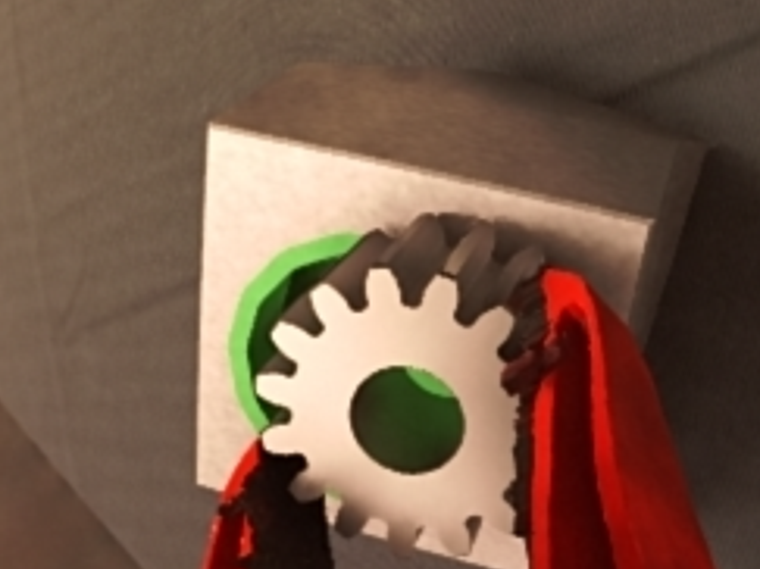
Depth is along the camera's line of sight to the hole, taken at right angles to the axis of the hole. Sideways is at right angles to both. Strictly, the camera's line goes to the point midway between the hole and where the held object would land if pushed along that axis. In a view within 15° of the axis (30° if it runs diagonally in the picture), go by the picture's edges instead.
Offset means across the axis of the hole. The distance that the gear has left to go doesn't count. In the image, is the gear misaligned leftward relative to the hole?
No
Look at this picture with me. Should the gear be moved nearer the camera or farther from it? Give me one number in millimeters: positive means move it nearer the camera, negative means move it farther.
-14.3 mm
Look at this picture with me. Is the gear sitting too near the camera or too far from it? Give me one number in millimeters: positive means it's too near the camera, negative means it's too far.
+14.3 mm
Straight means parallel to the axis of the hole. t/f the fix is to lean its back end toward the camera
false
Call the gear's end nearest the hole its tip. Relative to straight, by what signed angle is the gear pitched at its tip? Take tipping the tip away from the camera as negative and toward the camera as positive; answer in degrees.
-7°
